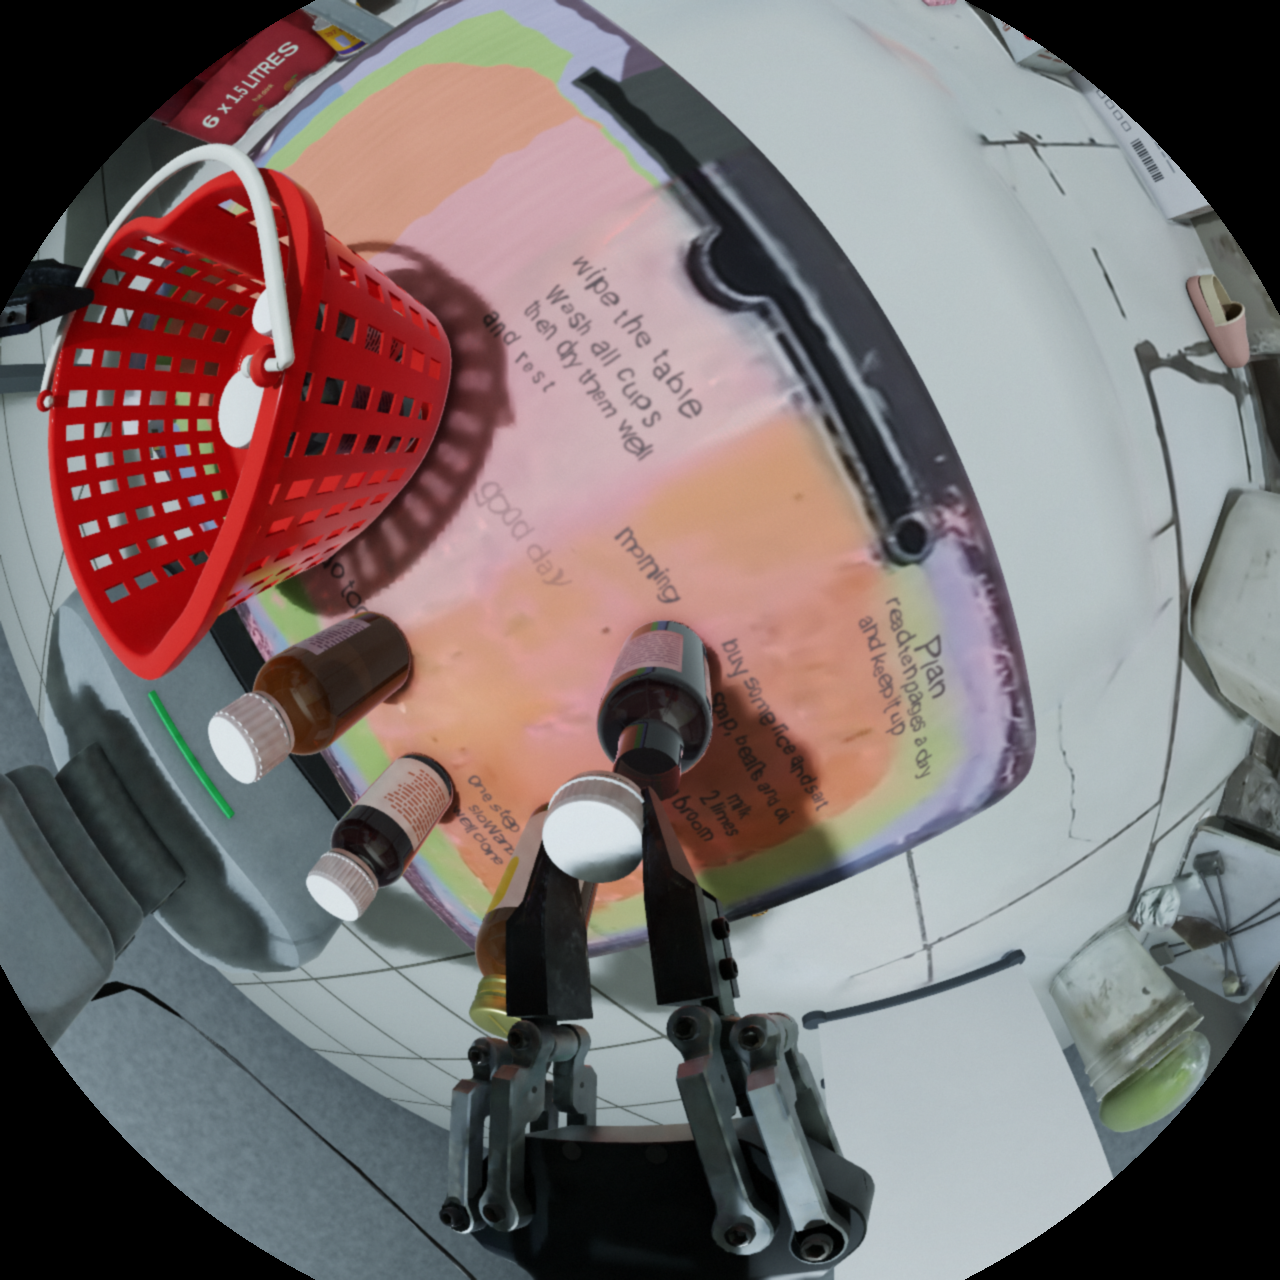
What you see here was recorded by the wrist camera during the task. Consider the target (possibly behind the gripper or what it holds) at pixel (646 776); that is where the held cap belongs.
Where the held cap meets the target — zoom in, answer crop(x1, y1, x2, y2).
crop(490, 700, 730, 940)
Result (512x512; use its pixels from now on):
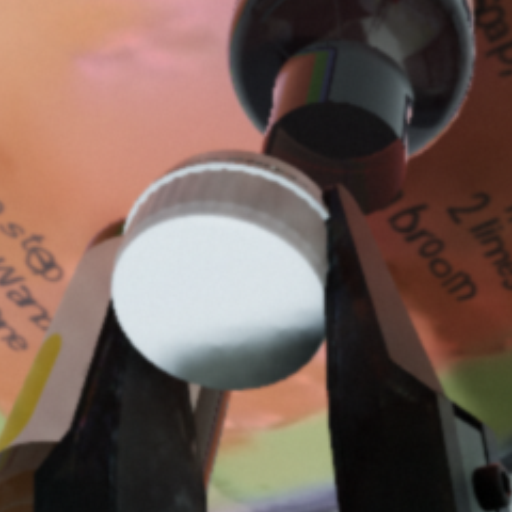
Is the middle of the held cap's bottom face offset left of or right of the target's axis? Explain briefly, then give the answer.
Leading end at x=240, y=238, target at x=333, y=163
Gap along the axis ≈ 13.6 mm
Pushed straight on, it lands at x=256, y=180
Its miss has a component of 72.0 px left
Scale that way ≈ 7.05 px/mm
Offset = 72.0 / 7.05 = 10.2 mm
Answer: Left
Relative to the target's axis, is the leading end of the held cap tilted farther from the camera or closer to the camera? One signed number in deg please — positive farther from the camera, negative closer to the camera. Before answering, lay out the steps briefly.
If it were straight, the held cap would be seen about 40° from end-on
It's seen about 34° from end-on
Its rear end leans 40 - 34 = 6° closer to the camera, so its leading end points farther from the camera
Answer: 6
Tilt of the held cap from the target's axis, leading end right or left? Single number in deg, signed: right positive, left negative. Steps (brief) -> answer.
Leading end at x=240, y=238
10 mm back along its center line: x=227, y=279
If it were straight, that would be at x=227, y=286
The difference has a component of 1.9 px left
At about 8.02 px/mm, that's 1.9 / 8.02 = 0.2 mm
Its rear end leans asin(0.2 / 10) = 1° that way, so its leading end points right
Answer: 1
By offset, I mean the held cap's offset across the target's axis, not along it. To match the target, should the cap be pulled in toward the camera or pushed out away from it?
Pulled in
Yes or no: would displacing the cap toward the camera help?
Yes
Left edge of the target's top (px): x=261, y=148
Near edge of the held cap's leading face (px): x=258, y=150
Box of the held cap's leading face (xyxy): [140, 147, 344, 320]
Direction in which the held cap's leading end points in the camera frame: [0.10, -0.21, 0.97]
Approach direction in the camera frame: [0.10, -0.32, 0.94]
